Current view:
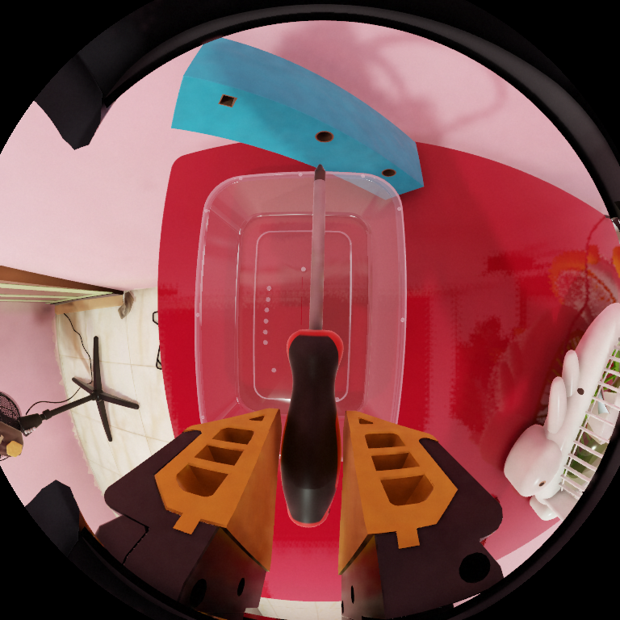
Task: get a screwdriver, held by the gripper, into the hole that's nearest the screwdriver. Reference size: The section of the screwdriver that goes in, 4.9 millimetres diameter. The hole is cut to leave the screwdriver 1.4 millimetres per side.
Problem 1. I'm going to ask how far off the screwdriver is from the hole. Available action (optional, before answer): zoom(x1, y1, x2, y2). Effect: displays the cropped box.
zoom(270, 100, 410, 240)
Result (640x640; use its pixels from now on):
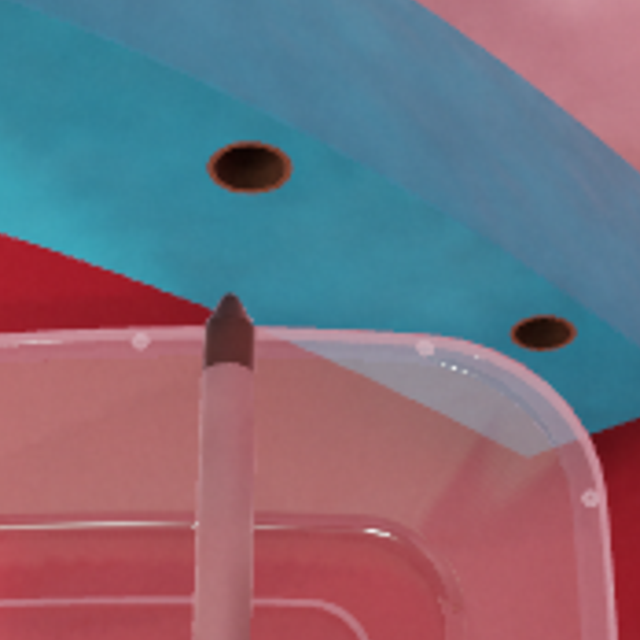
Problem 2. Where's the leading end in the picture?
[230, 296]
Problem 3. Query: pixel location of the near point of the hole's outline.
[250, 145]
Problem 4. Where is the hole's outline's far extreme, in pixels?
[249, 190]
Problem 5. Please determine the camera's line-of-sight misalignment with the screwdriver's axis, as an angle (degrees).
53.8
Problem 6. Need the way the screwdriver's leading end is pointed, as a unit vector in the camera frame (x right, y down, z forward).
[0.03, -1.00, 0.02]
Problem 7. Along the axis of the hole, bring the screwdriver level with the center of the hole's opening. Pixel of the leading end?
[231, 128]
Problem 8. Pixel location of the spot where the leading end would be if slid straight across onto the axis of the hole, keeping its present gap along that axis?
[249, 334]
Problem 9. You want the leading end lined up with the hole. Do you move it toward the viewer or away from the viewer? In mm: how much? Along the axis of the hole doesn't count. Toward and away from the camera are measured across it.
6.7 mm away
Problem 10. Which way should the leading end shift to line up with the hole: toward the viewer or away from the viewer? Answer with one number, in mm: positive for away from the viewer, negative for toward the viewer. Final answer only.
6.7
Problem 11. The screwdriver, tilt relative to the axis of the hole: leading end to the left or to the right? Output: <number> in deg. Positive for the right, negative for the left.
0.5
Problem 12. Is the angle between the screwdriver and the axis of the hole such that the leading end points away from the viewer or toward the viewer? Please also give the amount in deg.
1.0° away
